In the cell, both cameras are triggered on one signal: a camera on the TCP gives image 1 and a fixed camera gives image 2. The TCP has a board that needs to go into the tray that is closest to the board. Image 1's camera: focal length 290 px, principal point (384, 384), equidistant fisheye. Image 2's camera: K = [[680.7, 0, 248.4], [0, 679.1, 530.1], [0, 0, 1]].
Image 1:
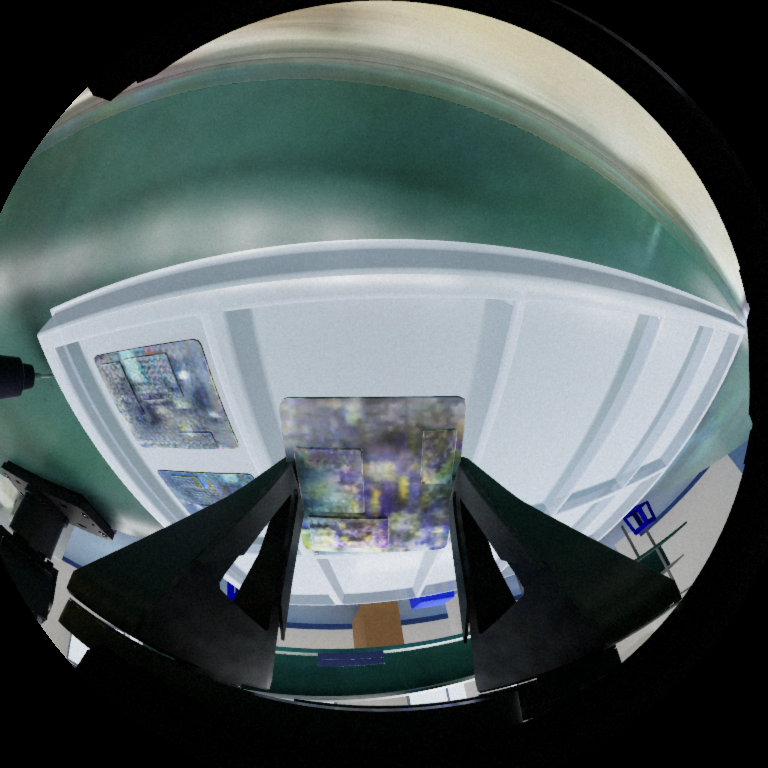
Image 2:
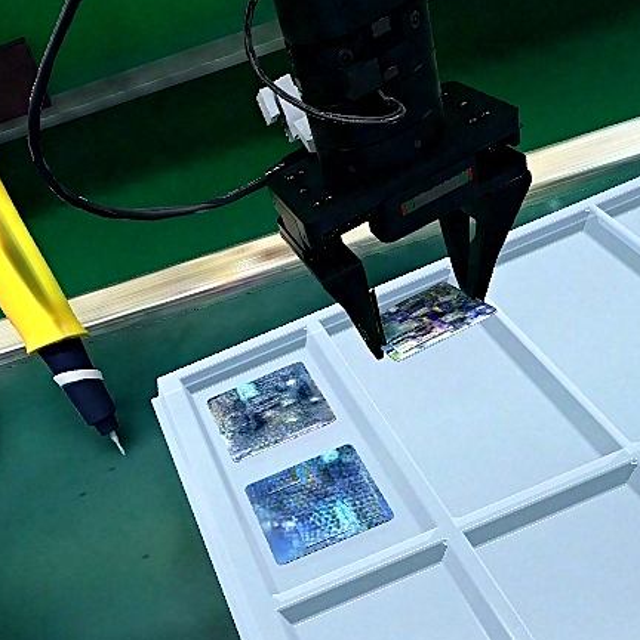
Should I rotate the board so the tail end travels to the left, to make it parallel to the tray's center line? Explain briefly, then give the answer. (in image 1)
Leading end at (373, 487)
10 mm back along its center line: (373, 506)
If it were straight, that would be at (376, 512)
The difference has a component of 2.2 px to the left
At about 3.16 px/mm, that's 2.2 / 3.16 = 0.7 mm
Its tail end leans asin(0.7 / 10) = 4° that way, so its leading end points to the right
Answer: no
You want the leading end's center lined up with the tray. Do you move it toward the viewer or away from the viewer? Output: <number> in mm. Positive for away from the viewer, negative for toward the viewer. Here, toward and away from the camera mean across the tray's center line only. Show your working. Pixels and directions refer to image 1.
Image 1: leading end at (373, 487), tray at (377, 484)
Image 2: leading end at (422, 319), tray at (451, 375)
Let g be the gap along the axis, d the offset away from image 1's camera, and s the offset to the right in image 1
s ≈ -1.6 mm
In image 1 it looks 1.0 mm out along the axis: 0.82 g + 0.57 d = 1.0
In image 2 it looks 30.7 mm out along the axis: 0.71 g - 0.59 d + 0.38 s = 30.7
Solving: g = 20.7 mm, d = -28.1 mm
Answer: 28.1
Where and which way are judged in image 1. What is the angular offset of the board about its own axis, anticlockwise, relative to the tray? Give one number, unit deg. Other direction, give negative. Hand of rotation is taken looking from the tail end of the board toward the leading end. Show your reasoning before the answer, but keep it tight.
Across its leading end, its midline runs from (291, 485) to (456, 484)
Matched to the tray, that would run from (291, 486) to (456, 483)
So it's rolled about 1° clockwise
Answer: -1
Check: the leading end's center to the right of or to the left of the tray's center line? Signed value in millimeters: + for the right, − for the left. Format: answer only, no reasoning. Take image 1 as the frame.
-1.6
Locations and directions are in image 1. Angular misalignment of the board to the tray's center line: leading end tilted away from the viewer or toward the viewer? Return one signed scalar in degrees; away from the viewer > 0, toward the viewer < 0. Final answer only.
20
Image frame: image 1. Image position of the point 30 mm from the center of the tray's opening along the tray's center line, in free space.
(385, 543)
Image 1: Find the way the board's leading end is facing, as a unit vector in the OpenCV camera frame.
[-0.02, -0.27, 0.96]
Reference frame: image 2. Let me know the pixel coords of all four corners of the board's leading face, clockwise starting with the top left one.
(355, 326), (443, 282), (500, 311), (397, 363)
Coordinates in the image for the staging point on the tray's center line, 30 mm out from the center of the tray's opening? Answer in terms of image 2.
(452, 333)
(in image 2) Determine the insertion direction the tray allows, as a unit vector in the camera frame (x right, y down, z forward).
[0.22, 0.54, 0.81]
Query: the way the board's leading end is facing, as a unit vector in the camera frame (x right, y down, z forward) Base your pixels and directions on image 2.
[0.40, 0.72, 0.56]
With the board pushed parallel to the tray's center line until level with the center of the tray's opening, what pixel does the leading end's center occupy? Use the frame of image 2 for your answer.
(422, 348)
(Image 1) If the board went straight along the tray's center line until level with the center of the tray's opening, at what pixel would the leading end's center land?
(368, 444)
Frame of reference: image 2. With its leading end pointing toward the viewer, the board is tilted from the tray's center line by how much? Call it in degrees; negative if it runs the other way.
15
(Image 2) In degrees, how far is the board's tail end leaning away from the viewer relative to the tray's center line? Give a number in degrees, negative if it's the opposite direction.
15
